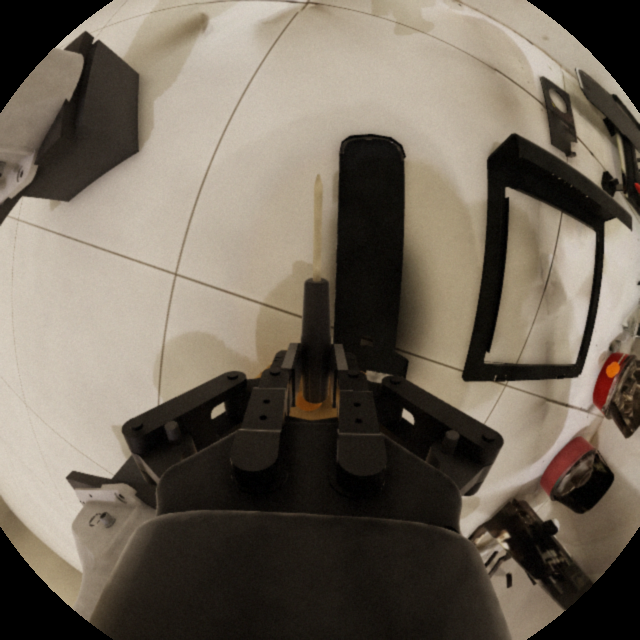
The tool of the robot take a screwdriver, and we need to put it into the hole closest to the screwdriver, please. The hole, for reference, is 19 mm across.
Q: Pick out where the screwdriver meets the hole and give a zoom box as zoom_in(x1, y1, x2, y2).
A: zoom_in(260, 310, 390, 440)
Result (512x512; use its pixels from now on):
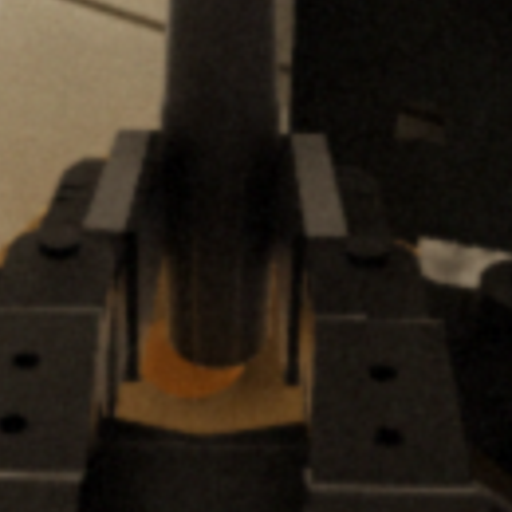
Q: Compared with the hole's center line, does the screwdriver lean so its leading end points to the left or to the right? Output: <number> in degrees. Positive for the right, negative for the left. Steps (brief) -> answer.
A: Leading end at [217, 342]
50 mm back along its center line: [220, 93]
If it were straight, that would be at [227, 117]
The difference has a component of 7.3 px to the left
At about 7.01 px/mm, that's 7.3 / 7.01 = 1.0 mm
Its tail end leans asin(1.0 / 50) = 1° that way, so its leading end points to the right
Final answer: 1
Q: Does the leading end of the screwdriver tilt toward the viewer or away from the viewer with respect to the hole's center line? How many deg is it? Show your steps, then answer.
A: If it were straight, the screwdriver would be seen about 39° from end-on
It's seen about 46° from end-on
Its tail end leans 46 - 39 = 7° away from the viewer, so its leading end points toward the viewer
Final answer: Toward, 7°
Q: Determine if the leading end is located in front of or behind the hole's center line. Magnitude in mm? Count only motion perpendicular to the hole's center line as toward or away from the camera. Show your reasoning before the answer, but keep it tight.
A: Leading end at [217, 342], hole at [190, 353]
Gap along the axis ≈ 2.8 mm
Pushed straight in, it lands at [217, 352]
Its miss has a component of 1.8 px away from the viewer
Scale that way ≈ 4.45 px/mm
Offset = 1.8 / 4.45 = 0.4 mm
Final answer: Behind, 0.4 mm
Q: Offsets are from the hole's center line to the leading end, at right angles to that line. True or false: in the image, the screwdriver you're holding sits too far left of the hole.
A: False
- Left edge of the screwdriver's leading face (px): [170, 342]
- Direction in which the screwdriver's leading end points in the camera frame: [-0.02, 0.89, 0.46]
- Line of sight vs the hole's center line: 38°
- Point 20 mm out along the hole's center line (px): [191, 277]
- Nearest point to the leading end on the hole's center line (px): [191, 343]
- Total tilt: 7°
